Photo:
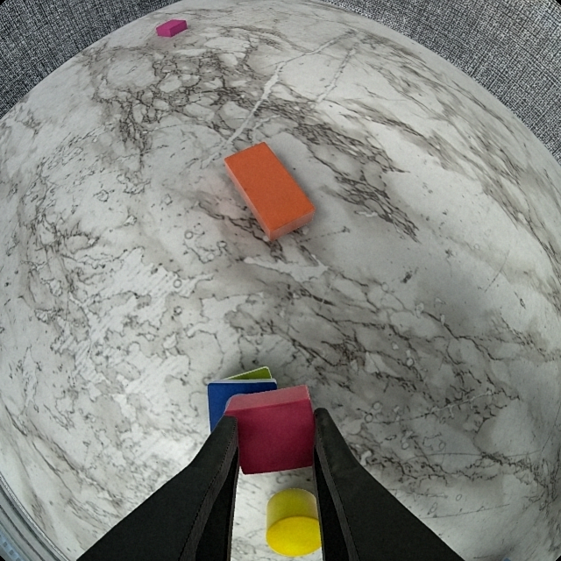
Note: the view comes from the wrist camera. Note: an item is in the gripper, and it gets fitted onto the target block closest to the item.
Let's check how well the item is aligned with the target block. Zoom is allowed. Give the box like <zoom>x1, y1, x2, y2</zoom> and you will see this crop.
<zoom>160, 290, 380, 510</zoom>
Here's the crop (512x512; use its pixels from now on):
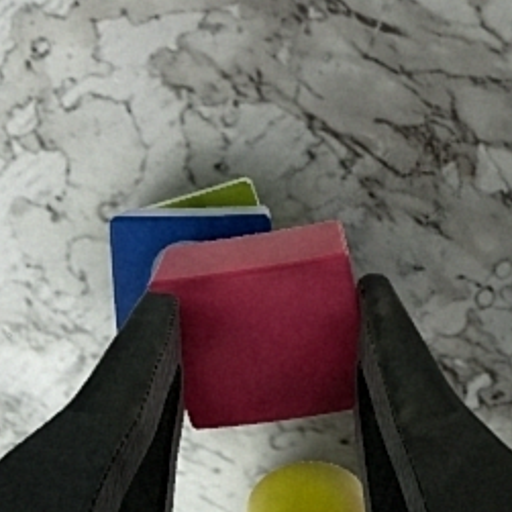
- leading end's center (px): x=268, y=307
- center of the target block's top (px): x=192, y=293
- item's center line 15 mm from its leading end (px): x=265, y=351
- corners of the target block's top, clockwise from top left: x=106, y=216, x=271, y=212, x=280, y=364, x=118, y=366
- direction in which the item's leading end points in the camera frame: [0.01, 0.02, 1.00]
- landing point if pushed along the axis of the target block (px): x=267, y=300
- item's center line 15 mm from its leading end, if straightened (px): x=269, y=332
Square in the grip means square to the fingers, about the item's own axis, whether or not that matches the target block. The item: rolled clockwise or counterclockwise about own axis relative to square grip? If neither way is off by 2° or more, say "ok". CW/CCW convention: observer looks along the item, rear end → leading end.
counterclockwise
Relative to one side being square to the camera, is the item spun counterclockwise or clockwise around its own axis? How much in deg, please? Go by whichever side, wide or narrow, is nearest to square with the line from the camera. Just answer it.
counterclockwise, 13.9°
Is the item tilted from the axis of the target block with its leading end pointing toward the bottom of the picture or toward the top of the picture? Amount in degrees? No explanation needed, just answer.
up, 13.3°
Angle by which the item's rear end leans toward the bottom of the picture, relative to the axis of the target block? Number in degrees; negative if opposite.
13.3
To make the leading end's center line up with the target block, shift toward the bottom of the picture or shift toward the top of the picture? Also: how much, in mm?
up, 1.0 mm
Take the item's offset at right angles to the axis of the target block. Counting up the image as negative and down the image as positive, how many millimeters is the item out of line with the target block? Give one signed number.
+1.0 mm
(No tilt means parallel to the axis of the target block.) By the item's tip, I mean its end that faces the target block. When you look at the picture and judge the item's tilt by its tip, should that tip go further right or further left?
The tip should go further left.
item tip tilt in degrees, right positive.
2.4
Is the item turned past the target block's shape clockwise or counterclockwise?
counterclockwise
